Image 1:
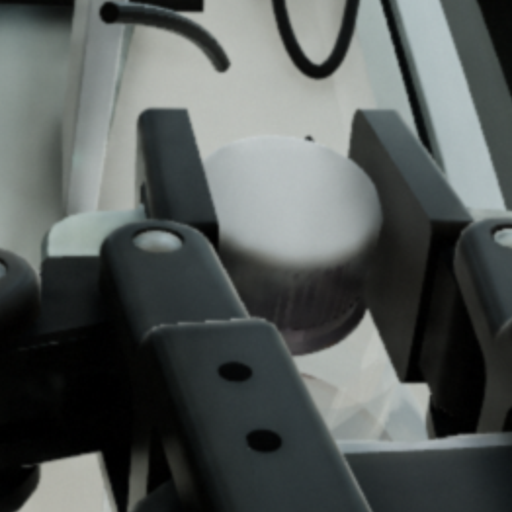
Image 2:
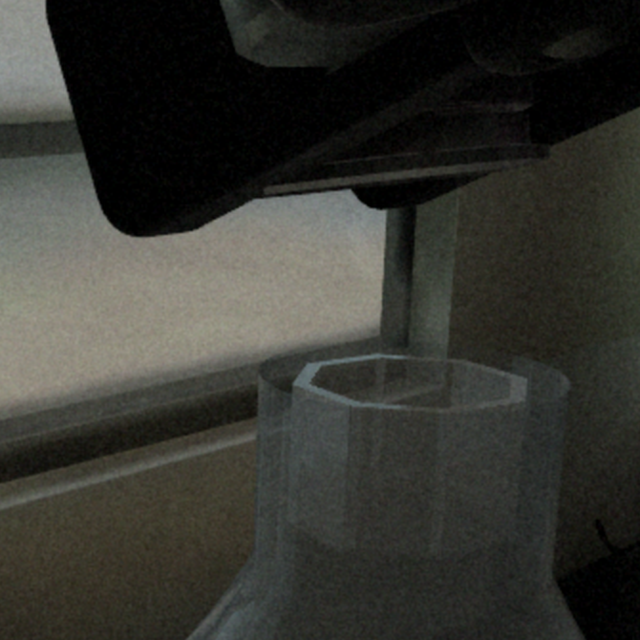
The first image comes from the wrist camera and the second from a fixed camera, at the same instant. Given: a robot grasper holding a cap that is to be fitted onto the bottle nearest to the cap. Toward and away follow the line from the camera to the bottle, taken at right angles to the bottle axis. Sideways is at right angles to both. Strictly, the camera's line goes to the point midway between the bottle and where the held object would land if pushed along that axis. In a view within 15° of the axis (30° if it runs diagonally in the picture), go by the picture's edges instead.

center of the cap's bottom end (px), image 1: [269, 283]
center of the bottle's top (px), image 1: [322, 331]
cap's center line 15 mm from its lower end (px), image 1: [285, 202]
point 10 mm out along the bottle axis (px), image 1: [335, 295]
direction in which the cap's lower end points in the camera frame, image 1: [-0.04, 0.80, 0.60]
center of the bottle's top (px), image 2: [411, 381]
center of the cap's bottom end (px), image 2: [369, 185]
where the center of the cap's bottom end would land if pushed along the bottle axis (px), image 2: [357, 411]
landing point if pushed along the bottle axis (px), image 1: [250, 353]
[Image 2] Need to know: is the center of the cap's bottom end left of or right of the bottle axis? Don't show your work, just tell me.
left
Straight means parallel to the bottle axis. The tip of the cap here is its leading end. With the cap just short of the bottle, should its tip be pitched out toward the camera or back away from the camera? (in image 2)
Back away from the camera
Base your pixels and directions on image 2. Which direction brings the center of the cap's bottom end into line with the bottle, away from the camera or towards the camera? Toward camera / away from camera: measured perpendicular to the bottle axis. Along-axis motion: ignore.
away
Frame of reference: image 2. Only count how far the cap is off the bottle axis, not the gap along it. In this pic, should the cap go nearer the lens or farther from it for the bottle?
Farther
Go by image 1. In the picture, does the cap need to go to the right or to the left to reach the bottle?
It needs to go to the right.
